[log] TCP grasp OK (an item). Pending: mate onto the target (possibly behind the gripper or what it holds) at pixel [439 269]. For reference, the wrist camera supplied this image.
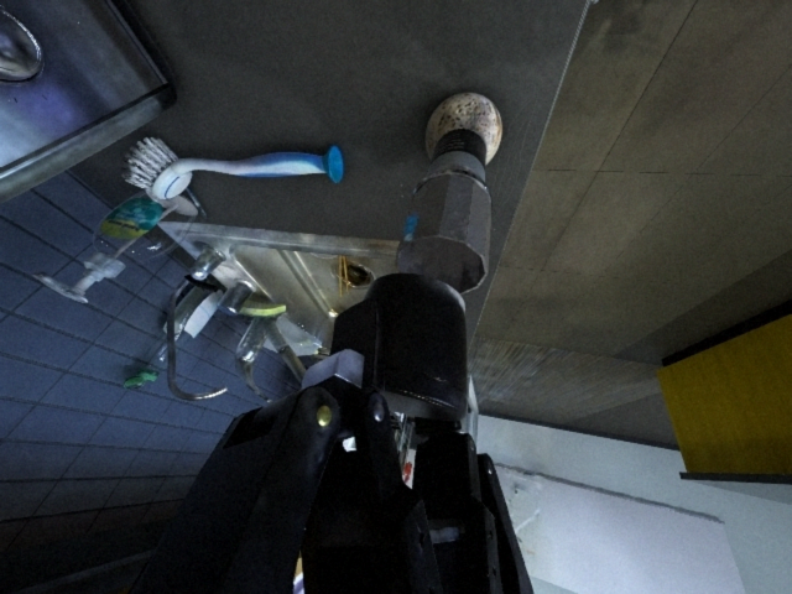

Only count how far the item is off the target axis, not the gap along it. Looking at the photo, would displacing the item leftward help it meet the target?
No

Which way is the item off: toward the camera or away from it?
Away from the camera, 6.3 mm.

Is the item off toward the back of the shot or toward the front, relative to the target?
Toward the back
